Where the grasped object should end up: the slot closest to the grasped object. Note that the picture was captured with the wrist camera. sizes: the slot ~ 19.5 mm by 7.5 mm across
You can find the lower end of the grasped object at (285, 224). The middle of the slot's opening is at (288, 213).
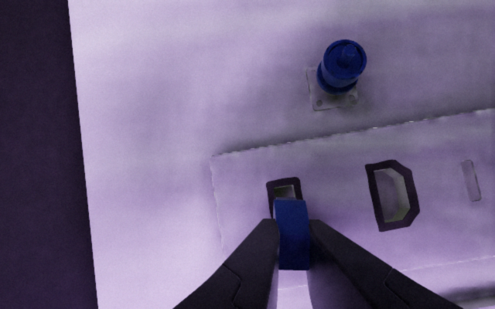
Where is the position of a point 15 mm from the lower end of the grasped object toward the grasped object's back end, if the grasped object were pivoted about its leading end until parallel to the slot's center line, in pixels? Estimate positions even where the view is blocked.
(287, 227)
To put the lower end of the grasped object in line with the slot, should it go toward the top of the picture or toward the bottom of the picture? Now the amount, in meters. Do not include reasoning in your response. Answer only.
up, 0.0036 m
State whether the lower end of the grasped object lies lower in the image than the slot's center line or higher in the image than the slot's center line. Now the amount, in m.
lower, 0.0036 m
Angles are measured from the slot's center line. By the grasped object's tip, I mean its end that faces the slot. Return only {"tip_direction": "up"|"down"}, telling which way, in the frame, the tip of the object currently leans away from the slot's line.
{"tip_direction": "up"}
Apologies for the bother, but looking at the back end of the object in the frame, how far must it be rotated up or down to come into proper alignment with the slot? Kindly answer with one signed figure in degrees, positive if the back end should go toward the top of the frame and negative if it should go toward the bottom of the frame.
+14°
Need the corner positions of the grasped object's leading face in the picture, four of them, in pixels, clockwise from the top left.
(276, 197), (296, 197), (294, 251), (274, 250)
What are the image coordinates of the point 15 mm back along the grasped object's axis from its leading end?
(289, 239)
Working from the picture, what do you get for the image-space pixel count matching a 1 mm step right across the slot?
2.9
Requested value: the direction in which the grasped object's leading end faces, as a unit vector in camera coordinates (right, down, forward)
[0.01, -0.10, 0.99]
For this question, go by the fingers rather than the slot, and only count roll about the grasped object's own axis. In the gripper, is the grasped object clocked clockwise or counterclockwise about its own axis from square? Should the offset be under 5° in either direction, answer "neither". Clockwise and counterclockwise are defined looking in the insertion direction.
neither
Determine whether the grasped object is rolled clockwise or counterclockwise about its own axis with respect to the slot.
clockwise
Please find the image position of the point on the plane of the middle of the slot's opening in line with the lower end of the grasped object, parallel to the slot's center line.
(284, 223)
